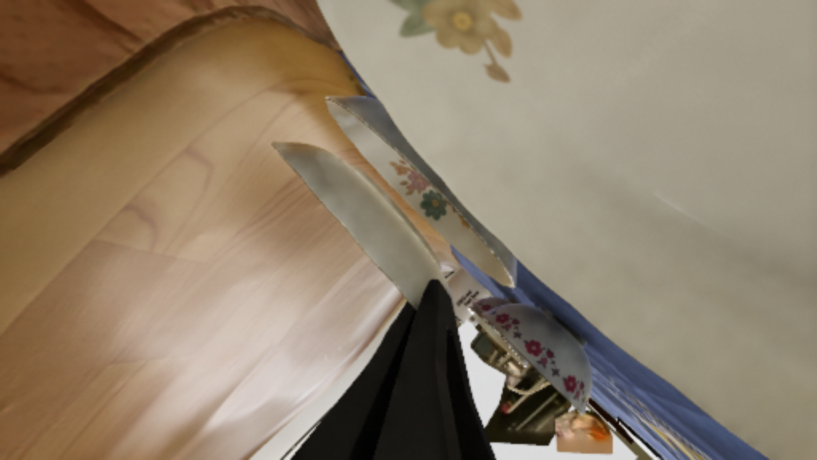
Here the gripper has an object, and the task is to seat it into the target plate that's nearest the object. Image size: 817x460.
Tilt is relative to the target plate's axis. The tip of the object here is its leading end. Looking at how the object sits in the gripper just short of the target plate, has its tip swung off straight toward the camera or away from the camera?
Its tip has swung 7° away from the camera.
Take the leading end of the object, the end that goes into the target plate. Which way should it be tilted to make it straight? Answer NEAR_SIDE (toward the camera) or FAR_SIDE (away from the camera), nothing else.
NEAR_SIDE
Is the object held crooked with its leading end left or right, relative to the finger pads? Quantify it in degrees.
right, 46 degrees
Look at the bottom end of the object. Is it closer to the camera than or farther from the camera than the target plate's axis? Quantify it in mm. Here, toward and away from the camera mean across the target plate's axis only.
Can't tell exactly from this view: somewhere between 20.0 mm closer and 8.0 mm farther. A closer look or another angle would help.
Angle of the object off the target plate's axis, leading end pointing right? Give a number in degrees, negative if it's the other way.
4
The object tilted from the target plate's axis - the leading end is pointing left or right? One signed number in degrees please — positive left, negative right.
-4
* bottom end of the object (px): [395, 219]
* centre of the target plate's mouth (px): [417, 198]
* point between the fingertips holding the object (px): [433, 291]
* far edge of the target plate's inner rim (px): [410, 205]
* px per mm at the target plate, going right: 2.2
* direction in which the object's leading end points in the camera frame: [0.75, -0.65, 0.14]
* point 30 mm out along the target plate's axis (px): [371, 244]
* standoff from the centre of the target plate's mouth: 14.0 mm
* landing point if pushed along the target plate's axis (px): [416, 198]
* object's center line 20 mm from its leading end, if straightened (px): [364, 250]
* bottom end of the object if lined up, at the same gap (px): [396, 220]
